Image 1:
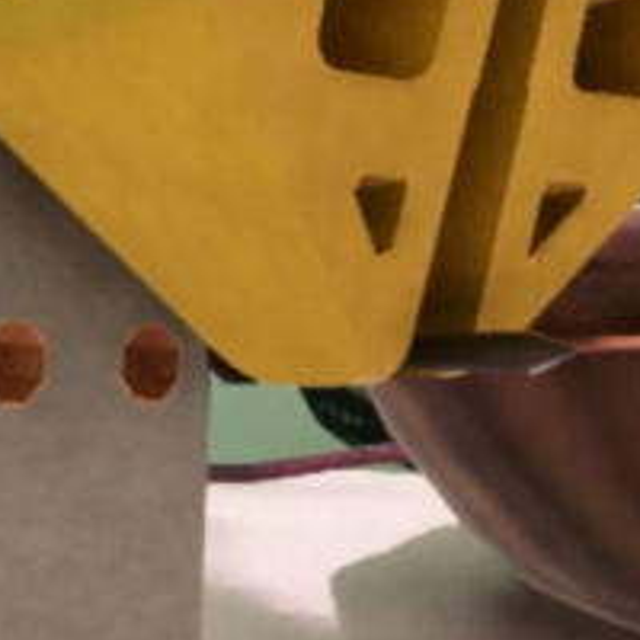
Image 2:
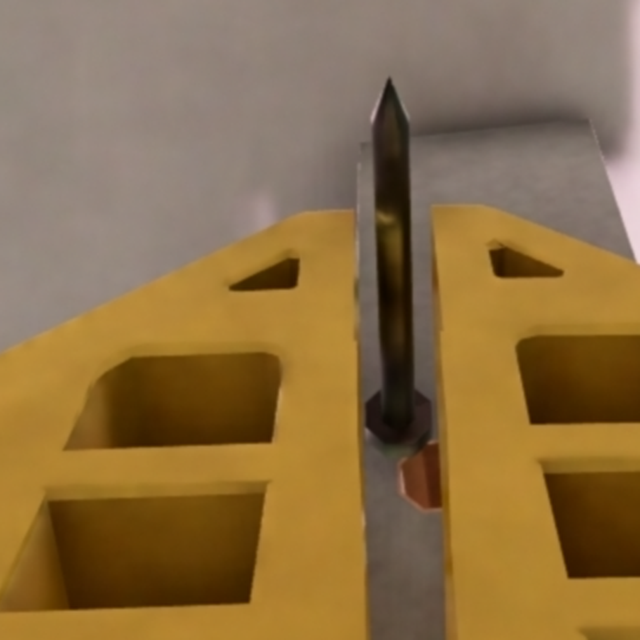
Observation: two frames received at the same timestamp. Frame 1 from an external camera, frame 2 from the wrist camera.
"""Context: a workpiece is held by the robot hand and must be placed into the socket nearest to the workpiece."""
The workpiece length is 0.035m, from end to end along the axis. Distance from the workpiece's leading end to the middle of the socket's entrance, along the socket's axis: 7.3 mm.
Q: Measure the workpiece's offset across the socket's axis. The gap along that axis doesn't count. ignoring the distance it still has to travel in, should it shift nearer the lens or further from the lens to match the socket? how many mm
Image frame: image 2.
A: further from the lens, 1.5 mm
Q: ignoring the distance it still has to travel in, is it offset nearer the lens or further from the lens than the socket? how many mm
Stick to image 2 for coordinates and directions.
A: nearer the lens, 1.5 mm
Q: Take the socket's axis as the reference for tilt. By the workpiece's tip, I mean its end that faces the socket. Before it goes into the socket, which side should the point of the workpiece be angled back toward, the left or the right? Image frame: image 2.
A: It should be angled back toward the right.
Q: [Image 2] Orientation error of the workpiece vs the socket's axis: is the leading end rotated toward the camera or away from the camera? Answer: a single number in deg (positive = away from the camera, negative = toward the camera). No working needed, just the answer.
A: 5
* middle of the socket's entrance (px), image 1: (151, 364)
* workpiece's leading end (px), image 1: (233, 351)
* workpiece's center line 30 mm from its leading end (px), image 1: (517, 351)
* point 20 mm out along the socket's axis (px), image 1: (325, 387)
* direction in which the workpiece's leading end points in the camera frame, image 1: [-0.47, 0.11, 0.87]
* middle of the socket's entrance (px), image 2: (437, 474)
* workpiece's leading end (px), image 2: (398, 427)
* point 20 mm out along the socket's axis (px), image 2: (412, 283)
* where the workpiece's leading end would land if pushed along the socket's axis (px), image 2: (408, 494)
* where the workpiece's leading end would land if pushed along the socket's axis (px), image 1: (174, 344)
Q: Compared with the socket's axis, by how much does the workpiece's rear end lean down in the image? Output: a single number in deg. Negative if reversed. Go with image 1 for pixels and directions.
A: -4
